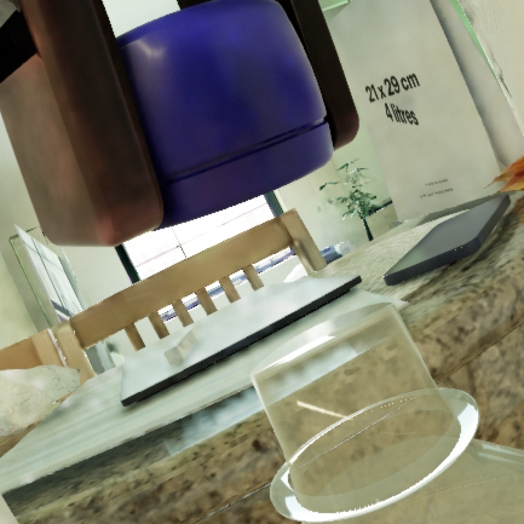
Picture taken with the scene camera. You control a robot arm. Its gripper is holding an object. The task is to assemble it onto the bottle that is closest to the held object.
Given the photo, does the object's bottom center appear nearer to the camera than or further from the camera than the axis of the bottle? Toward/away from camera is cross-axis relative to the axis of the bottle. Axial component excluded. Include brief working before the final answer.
Bottom at [230, 193], bottle at [321, 339]
Gap along the axis ≈ 23.5 mm
Pushed straight on, it lands at [311, 355]
Its miss has a component of 10.1 px nearer to the camera
Scale that way ≈ 1.57 px/mm
Offset = 10.1 / 1.57 = 6.4 mm
Final answer: nearer
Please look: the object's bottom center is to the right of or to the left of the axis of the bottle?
left
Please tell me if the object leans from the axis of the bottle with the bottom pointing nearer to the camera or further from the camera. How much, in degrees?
11 deg further
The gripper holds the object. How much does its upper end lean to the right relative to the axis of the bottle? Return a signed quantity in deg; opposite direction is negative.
7
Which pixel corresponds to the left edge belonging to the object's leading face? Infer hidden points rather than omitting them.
[127, 232]
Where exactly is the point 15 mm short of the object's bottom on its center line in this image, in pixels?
[189, 84]
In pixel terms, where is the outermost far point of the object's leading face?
[229, 183]
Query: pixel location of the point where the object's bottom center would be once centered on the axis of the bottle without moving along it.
[246, 189]
